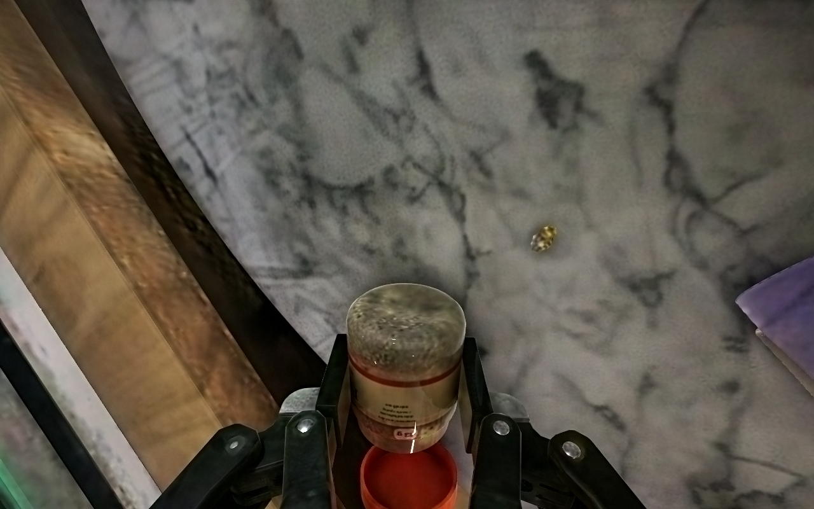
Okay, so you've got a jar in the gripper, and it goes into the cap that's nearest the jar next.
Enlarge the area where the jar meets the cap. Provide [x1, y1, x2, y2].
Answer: [210, 209, 510, 509]
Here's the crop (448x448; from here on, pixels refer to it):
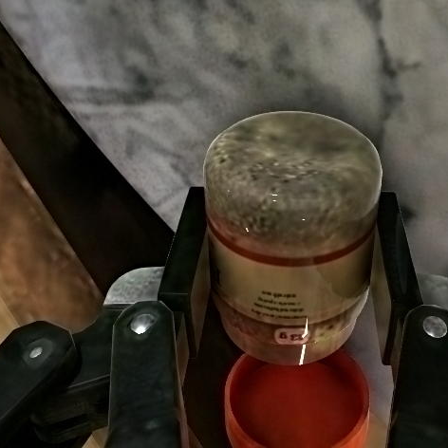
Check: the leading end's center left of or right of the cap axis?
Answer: Left
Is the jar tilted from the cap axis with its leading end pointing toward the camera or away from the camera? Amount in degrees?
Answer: 7 degrees away
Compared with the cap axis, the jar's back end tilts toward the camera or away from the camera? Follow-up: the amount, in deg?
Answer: 7 degrees toward
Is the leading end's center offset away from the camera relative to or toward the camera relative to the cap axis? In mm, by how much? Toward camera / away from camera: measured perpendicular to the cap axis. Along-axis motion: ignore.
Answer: 3.1 mm away
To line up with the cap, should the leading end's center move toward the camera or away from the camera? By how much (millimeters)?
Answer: 3.1 mm toward
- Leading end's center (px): [288, 303]
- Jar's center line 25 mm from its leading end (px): [291, 234]
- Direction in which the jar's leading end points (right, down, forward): [-0.03, 0.92, 0.39]
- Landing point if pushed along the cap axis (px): [288, 379]
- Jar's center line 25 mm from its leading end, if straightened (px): [289, 227]
